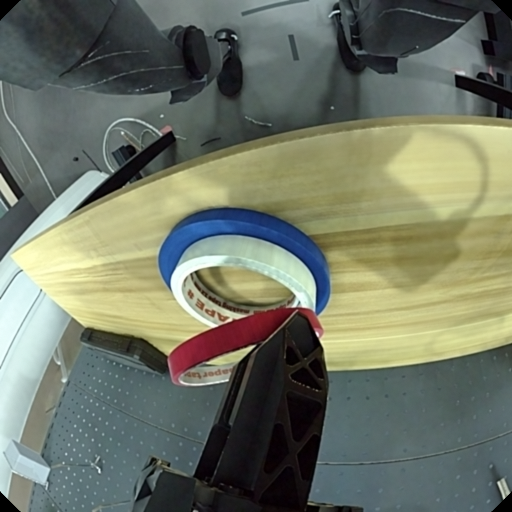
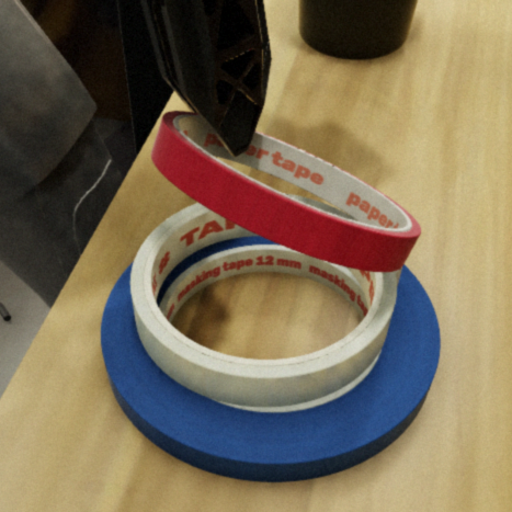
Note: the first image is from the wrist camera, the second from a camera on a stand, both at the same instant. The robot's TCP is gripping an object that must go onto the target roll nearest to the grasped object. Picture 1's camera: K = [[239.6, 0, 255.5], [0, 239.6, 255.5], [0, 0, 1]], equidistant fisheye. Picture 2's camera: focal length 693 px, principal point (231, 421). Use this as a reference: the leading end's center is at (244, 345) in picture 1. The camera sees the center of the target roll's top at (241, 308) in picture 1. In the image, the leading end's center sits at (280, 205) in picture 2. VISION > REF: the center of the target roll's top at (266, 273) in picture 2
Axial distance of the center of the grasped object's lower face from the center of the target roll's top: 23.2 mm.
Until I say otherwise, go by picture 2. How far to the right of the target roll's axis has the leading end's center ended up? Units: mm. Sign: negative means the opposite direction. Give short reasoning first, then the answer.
Leading end at (280, 205), target roll at (266, 273)
Gap along the axis ≈ 23.2 mm
Pushed straight on, it lands at (276, 261)
Its miss has a component of 8.9 px to the right
Scale that way ≈ 2.94 px/mm
Offset = 8.9 / 2.94 = 3.0 mm
=> 3.0

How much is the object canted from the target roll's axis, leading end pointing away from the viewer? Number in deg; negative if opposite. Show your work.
If it were straight, the object would be seen about 53° from end-on
It's seen about 77° from end-on
Its tail end leans 77 - 53 = 24° away from the viewer, so its leading end points toward the viewer
=> -24

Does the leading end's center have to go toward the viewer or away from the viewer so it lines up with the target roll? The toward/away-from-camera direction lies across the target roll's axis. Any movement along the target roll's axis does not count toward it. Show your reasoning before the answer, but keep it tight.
Picture 2: leading end at (280, 205), target roll at (266, 273)
Picture 1: leading end at (244, 345), target roll at (241, 308)
Let g be the gap along the axis, d the offset away from picture 2's camera, and s the offset to the right in picture 2
s ≈ 3.0 mm
In picture 2 it looks 21.1 mm out along the axis: 0.74 g + 0.67 d - 0.01 s = 21.1
In picture 1 it looks 19.6 mm out along the axis: 0.87 g - 0.31 d + 0.38 s = 19.6
Solving: g = 23.3 mm, d = 5.8 mm
=> Toward

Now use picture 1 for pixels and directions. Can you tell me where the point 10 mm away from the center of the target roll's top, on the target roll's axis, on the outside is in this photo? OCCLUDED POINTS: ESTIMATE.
(237, 322)

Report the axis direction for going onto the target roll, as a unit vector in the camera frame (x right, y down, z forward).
[0.18, -0.72, 0.67]

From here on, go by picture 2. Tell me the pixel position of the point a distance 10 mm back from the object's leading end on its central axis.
(293, 174)

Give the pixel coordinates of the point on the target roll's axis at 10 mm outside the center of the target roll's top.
(268, 249)

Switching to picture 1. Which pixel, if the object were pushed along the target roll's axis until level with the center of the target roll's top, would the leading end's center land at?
(252, 310)
